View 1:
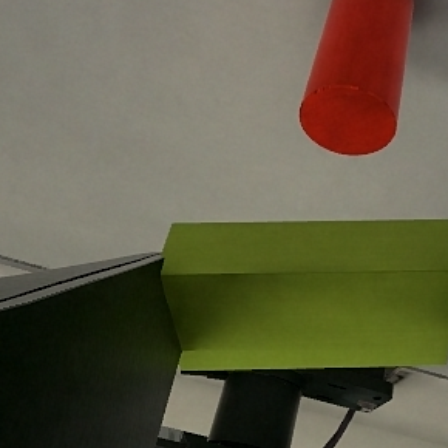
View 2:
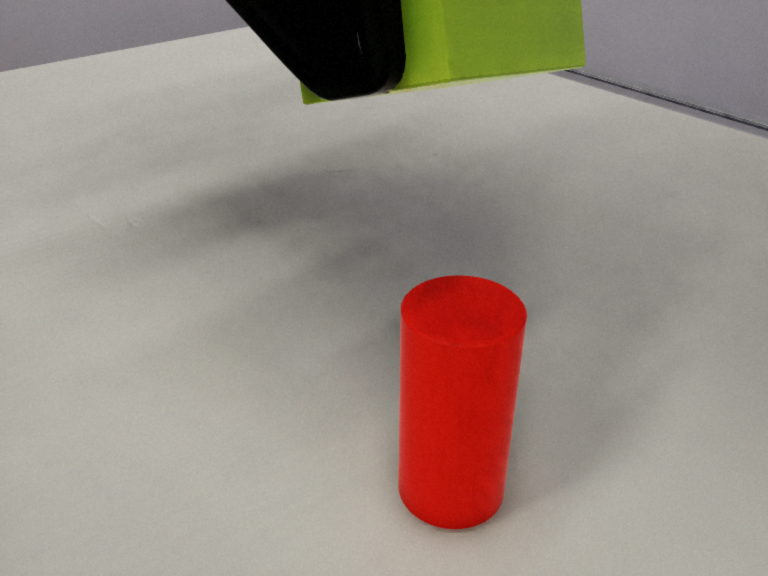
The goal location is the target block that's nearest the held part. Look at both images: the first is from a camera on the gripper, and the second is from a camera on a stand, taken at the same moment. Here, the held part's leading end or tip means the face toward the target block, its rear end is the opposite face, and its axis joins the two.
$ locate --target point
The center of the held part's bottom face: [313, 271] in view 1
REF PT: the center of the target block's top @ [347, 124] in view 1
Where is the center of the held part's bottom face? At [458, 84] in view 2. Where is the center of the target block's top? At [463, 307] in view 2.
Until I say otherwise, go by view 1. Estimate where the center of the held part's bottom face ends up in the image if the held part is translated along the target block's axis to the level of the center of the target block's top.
[347, 113]
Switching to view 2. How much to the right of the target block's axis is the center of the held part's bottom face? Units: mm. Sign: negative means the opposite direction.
-3
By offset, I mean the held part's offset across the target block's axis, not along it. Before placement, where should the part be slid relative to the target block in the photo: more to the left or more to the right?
It should be slid more to the right.
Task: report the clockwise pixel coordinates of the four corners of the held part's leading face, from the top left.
[302, 105], [450, 82], [586, 66], [463, 85]
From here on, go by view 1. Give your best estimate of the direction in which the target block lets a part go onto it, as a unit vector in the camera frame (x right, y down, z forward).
[0.17, -0.80, 0.58]
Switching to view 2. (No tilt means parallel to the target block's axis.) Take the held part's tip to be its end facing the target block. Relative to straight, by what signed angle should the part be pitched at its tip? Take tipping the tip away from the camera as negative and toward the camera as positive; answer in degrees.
-18°
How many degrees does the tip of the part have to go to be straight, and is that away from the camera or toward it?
18°, away from the camera
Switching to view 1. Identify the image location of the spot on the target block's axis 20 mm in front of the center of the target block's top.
[333, 187]
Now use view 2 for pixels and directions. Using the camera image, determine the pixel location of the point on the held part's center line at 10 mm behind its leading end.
[451, 20]
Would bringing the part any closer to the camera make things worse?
No
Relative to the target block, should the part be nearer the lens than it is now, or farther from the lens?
Nearer
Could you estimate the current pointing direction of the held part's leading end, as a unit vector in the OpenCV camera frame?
[0.14, 0.96, 0.24]
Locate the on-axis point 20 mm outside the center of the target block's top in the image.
[469, 216]
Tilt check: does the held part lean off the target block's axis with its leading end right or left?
Right
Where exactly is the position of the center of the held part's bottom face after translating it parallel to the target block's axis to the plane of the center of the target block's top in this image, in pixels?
[446, 301]
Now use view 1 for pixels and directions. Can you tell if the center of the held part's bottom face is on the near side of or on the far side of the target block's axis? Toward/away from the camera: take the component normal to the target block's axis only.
Near side
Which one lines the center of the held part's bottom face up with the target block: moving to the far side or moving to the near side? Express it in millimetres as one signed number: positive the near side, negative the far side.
-4
